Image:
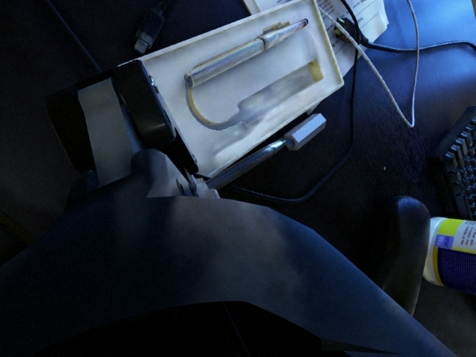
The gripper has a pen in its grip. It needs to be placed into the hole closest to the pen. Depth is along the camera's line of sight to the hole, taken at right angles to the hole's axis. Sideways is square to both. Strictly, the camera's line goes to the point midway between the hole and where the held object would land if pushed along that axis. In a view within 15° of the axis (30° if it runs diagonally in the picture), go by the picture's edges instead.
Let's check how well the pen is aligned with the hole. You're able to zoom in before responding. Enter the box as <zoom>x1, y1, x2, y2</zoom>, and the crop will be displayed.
<zoom>210, 90, 310, 190</zoom>
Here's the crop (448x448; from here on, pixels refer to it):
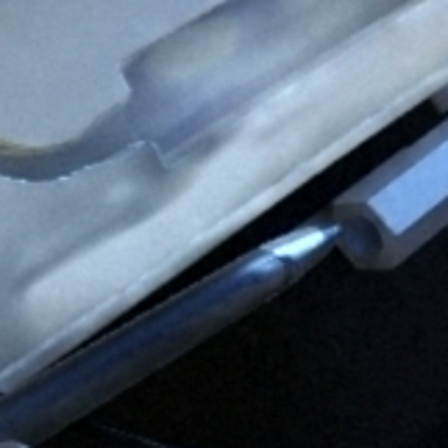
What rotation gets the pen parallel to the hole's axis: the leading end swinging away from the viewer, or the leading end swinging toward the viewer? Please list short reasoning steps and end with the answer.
Leading end at (333, 230)
50 mm back along its center line: (165, 332)
If it were straight, that would be at (157, 365)
The difference has a component of 22.7 px toward the viewer
At about 2.95 px/mm, that's 22.7 / 2.95 = 7.7 mm
Its back end leans asin(7.7 / 50) = 9° that way, so its leading end points away from the viewer
=> Toward
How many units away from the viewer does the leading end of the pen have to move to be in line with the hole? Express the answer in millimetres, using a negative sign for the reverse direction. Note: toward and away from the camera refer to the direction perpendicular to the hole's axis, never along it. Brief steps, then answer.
Leading end at (333, 230), hole at (362, 236)
Gap along the axis ≈ 4.6 mm
Pushed straight in, it lands at (348, 219)
Its miss has a component of 0.5 px away from the viewer
Scale that way ≈ 3.43 px/mm
Offset = 0.5 / 3.43 = 0.1 mm
=> -0.1
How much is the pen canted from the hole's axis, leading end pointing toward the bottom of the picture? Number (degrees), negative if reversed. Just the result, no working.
4
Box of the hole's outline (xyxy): [342, 214, 383, 258]
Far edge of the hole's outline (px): (348, 247)
